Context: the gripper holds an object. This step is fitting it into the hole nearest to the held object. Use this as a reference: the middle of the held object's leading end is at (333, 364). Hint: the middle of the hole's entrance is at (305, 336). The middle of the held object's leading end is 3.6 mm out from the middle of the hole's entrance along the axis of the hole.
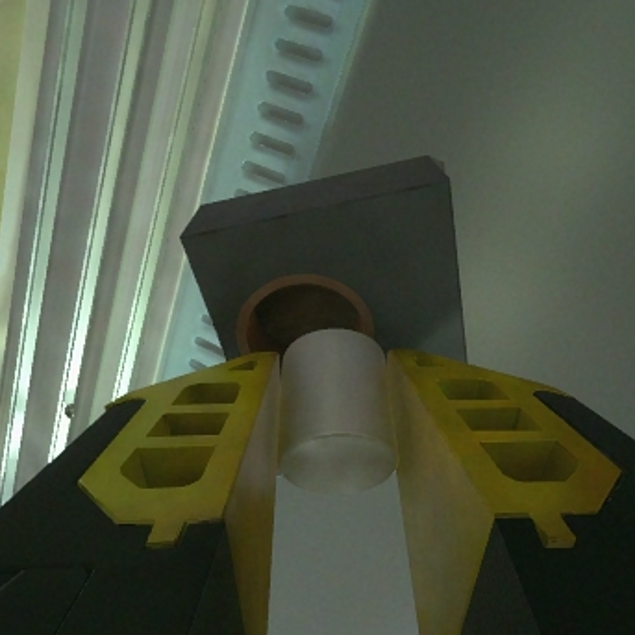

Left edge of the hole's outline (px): (246, 337)
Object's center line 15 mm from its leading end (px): (336, 419)
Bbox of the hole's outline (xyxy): [246, 283, 364, 383]
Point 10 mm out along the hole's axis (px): (304, 361)
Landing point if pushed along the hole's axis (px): (333, 355)
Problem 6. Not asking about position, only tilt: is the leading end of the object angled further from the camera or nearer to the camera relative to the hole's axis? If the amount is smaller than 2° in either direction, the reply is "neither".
Nearer
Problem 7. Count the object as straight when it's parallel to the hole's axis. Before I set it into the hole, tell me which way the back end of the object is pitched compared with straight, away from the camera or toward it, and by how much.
Away from the camera by 14°
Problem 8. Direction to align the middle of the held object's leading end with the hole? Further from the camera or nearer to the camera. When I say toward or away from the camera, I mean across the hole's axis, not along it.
Nearer
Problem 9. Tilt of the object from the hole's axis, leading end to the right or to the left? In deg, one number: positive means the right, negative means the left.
0
